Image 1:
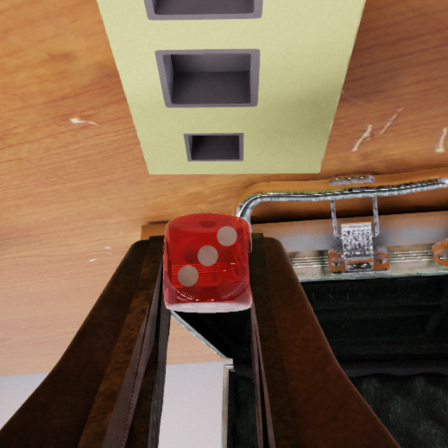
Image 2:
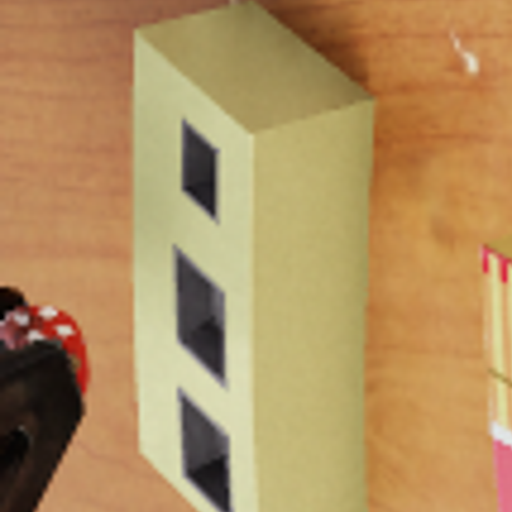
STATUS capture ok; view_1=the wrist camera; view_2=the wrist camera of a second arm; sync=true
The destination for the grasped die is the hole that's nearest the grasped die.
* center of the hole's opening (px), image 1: [209, 80]
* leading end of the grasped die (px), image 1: [208, 223]
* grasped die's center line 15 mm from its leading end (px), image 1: [208, 303]
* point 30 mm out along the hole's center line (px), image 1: [207, 205]
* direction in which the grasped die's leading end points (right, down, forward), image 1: [-0.01, -0.90, 0.43]
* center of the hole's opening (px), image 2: [200, 317]
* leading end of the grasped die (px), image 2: [72, 356]
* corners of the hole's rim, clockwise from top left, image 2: [177, 252], [222, 295], [224, 383], [178, 339]
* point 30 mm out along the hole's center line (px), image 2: [84, 361]
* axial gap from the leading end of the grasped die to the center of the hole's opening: 33 mm
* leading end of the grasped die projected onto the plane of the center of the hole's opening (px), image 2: [199, 308]
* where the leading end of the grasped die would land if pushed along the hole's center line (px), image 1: [210, 85]
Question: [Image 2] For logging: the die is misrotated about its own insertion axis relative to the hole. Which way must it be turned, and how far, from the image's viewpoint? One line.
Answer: counterclockwise 2 degrees
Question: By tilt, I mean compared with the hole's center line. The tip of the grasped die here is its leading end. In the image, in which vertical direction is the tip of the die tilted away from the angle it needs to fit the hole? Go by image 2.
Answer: Down
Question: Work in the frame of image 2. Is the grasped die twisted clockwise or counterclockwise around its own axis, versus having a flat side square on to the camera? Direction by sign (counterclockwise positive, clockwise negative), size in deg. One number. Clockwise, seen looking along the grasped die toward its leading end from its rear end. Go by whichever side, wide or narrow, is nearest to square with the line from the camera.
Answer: -34
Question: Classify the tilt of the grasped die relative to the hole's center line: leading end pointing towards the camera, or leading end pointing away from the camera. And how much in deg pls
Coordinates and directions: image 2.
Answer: away, 3°
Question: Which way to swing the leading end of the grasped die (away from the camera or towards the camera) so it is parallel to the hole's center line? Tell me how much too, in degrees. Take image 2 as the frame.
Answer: towards, 3°
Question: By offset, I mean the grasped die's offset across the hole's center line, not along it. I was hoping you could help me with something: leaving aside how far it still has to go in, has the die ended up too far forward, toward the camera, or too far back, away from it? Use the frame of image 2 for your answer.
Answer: forward
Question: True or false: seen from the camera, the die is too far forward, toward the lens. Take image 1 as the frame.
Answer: False
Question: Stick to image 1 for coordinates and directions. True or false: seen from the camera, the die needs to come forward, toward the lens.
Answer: True
